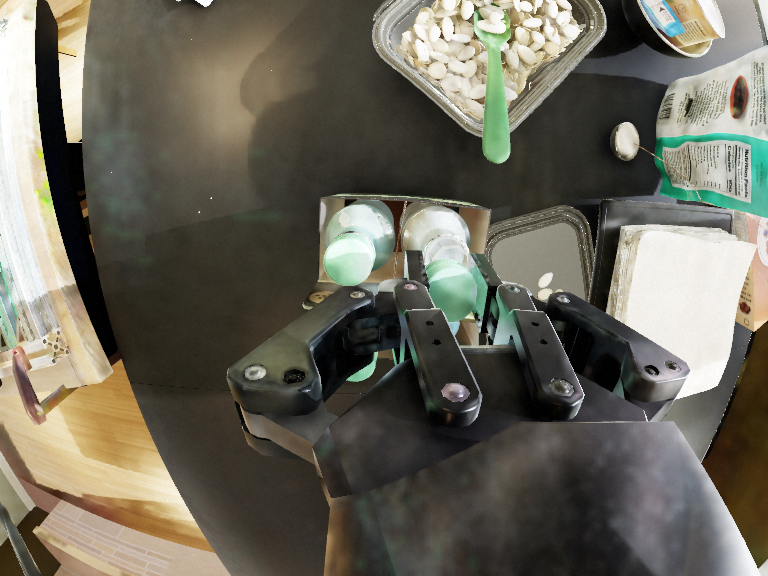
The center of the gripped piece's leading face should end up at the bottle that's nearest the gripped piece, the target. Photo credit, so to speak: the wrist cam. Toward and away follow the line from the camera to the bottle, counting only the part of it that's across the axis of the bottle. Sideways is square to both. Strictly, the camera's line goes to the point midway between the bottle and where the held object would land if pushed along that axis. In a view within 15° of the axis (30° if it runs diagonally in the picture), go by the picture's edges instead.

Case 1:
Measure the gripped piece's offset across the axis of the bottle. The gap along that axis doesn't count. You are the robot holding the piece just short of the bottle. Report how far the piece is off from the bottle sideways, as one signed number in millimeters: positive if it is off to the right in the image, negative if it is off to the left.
-8.0 mm

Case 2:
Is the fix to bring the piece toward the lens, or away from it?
Toward the lens, 1.8 mm.

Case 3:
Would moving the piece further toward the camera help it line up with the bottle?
Yes

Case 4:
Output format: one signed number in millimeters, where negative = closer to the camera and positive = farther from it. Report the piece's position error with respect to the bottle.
1.8
